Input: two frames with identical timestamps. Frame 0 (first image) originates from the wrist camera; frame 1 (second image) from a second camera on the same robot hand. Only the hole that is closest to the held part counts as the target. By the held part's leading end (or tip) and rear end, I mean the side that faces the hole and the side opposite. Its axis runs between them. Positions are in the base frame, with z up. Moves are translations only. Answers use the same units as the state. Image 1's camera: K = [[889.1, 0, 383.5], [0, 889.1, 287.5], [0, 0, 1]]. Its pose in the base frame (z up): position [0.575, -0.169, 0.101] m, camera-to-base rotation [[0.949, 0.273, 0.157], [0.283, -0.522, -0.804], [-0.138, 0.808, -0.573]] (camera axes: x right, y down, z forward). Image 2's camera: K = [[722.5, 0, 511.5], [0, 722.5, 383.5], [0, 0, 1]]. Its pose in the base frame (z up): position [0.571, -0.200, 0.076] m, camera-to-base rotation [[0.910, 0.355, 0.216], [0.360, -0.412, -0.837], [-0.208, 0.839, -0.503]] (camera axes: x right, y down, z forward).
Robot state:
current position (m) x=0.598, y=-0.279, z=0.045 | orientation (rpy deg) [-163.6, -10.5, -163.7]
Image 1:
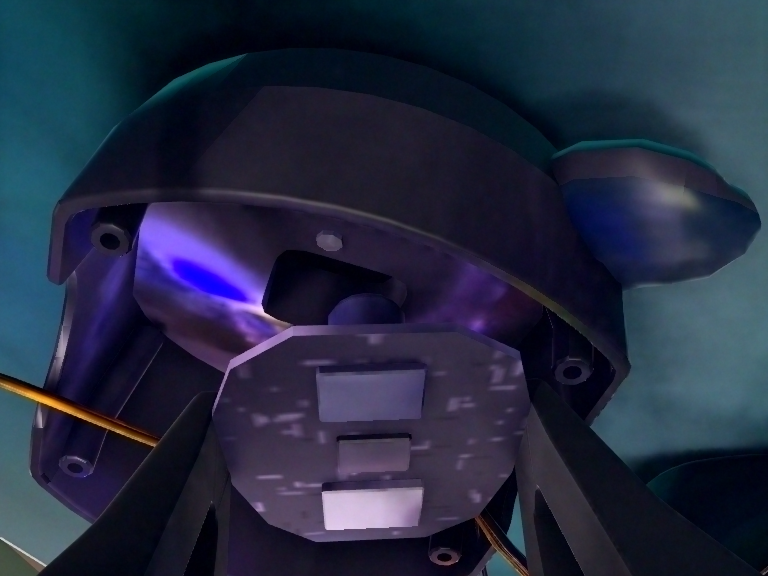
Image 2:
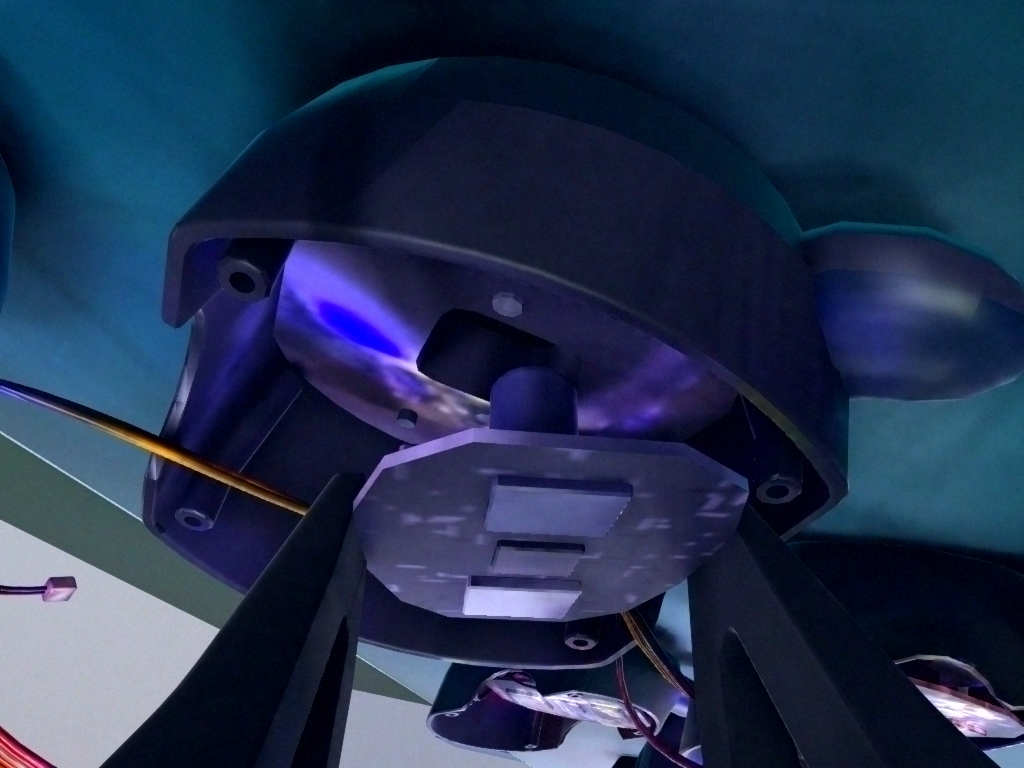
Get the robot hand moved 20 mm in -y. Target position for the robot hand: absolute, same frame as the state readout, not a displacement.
x=0.598, y=-0.299, z=0.045

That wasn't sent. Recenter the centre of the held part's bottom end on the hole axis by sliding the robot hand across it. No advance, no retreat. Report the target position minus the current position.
x=-0.005, y=-0.002, z=0.000
